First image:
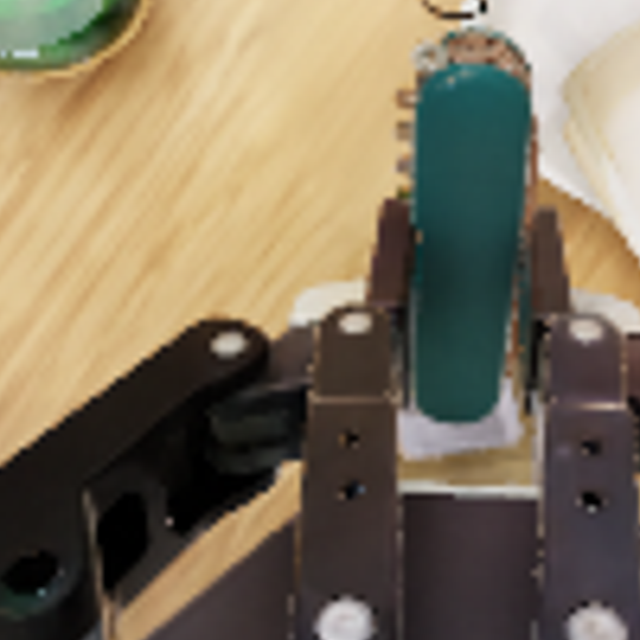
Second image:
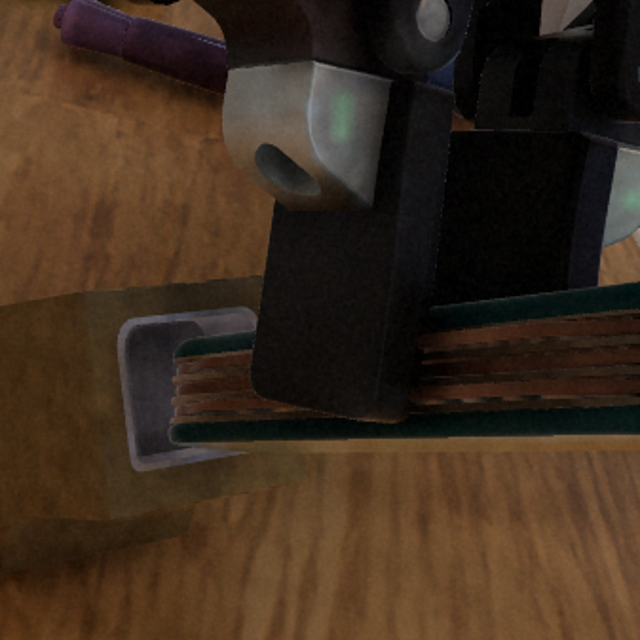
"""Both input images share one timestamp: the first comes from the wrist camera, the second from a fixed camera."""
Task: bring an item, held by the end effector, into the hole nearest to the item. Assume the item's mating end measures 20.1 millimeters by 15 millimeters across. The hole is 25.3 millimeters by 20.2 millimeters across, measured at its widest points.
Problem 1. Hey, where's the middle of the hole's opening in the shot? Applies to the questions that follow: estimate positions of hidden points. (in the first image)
(454, 412)
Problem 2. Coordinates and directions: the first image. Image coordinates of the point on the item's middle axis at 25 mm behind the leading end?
(459, 327)
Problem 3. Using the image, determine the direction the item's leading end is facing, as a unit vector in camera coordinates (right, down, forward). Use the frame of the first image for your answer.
[-0.05, 0.72, 0.70]
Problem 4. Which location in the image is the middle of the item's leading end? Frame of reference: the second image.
(198, 399)
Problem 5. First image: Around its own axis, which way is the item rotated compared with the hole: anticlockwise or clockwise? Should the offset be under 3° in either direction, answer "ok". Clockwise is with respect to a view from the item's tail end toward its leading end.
Clockwise
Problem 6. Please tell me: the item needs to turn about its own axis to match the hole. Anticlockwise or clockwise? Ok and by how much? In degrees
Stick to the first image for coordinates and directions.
12° anticlockwise
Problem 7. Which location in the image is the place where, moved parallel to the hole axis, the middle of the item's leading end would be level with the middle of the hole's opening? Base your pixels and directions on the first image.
(455, 405)
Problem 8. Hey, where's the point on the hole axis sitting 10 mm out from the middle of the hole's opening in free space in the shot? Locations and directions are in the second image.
(241, 382)
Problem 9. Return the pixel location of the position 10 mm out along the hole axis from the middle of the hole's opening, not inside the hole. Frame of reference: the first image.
(454, 383)
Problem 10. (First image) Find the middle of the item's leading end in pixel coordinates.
(455, 403)
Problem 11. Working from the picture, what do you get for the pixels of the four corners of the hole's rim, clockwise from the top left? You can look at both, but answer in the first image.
(392, 386), (500, 371), (519, 440), (404, 457)
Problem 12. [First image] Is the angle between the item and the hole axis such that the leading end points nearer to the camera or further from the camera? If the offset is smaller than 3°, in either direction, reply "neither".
neither
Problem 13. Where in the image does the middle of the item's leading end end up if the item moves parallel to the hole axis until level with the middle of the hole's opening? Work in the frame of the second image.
(195, 399)
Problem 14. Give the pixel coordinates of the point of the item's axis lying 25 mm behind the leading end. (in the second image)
(312, 391)
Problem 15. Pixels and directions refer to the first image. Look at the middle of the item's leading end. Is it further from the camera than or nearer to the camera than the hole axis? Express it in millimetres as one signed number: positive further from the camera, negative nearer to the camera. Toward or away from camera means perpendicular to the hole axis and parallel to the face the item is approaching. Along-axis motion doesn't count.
2
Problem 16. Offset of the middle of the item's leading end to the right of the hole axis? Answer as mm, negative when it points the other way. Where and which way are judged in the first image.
0
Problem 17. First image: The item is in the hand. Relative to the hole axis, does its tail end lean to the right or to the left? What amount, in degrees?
1° right
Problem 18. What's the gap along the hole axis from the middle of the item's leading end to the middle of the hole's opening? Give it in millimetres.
1 mm
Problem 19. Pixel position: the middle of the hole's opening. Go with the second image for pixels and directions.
(197, 385)
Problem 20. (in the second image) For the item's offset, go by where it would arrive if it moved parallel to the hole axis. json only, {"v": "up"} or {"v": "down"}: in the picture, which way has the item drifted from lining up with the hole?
{"v": "down"}
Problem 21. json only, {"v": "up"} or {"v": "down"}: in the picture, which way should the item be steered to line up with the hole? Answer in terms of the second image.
{"v": "up"}
